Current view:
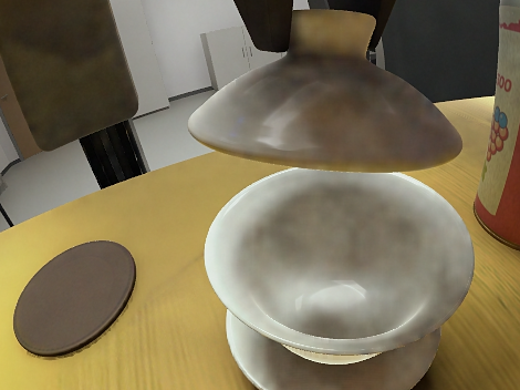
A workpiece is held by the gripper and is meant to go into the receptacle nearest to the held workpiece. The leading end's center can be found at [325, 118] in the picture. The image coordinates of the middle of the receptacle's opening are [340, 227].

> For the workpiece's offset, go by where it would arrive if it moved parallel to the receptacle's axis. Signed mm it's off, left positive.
3.8 mm

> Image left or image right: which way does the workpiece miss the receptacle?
Image left

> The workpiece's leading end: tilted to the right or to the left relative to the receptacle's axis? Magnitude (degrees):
Left, 5.2 deg

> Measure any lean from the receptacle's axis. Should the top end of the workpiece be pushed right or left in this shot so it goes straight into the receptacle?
Left.

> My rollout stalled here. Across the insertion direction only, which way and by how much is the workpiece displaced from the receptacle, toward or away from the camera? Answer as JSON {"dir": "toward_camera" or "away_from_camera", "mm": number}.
{"dir": "away_from_camera", "mm": 6.2}

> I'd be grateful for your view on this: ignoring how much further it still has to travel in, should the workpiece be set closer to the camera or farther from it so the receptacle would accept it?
closer

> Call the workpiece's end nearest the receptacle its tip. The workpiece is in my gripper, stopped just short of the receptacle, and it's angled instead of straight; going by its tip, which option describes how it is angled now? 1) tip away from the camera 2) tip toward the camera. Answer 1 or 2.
2
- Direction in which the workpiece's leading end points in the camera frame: [0.08, 0.80, 0.59]
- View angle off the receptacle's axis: 51.0 deg
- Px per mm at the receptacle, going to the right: 3.1
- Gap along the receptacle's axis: 33.3 mm
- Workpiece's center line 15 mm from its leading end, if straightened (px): [321, 64]
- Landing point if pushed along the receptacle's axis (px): [328, 214]
